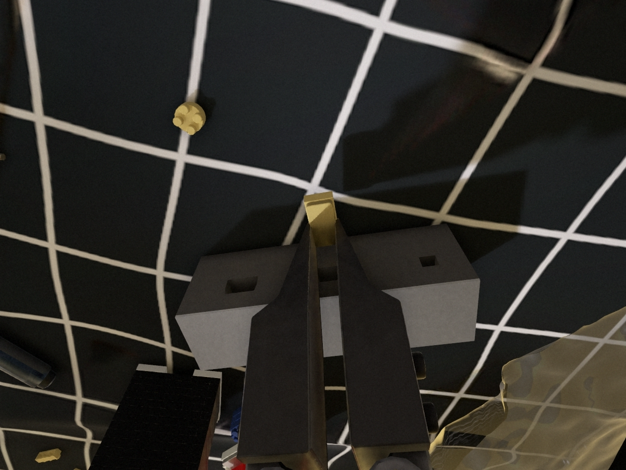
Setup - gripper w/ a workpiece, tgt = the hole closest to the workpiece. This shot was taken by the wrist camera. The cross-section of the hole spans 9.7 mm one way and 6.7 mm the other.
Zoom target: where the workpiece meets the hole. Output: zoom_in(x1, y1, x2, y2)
zoom_in(270, 160, 410, 300)
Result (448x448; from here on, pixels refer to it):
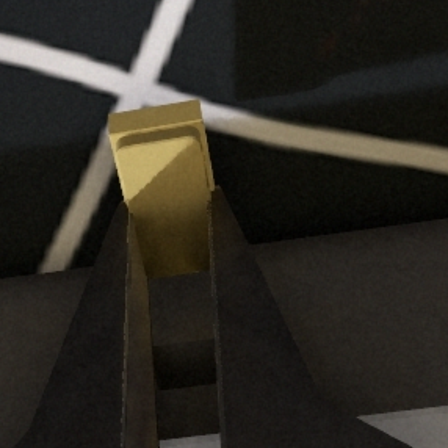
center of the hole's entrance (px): [201, 362]
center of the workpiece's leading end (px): [183, 260]
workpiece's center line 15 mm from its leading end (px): [155, 127]
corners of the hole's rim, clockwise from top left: [149, 346], [251, 333], [257, 378], [150, 391]
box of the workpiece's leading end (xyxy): [140, 237, 225, 283]
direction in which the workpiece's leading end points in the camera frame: [0.18, 0.74, 0.65]
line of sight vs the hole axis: 52.2°
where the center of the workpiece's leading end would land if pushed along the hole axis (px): [197, 341]
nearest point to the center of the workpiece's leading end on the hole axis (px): [188, 279]
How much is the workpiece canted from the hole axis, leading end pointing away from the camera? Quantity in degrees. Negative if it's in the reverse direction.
9.0
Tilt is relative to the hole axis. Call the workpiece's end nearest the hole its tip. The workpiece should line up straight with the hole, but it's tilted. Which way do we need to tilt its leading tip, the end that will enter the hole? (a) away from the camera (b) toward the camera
b
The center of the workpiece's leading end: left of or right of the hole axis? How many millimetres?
left, 0.1 mm
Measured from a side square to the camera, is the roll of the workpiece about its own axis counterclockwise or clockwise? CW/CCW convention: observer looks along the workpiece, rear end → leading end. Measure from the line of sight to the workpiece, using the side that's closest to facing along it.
clockwise
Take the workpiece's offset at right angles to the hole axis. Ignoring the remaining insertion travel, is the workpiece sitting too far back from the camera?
Yes.
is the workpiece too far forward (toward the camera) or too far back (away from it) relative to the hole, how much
too far back, 3.2 mm
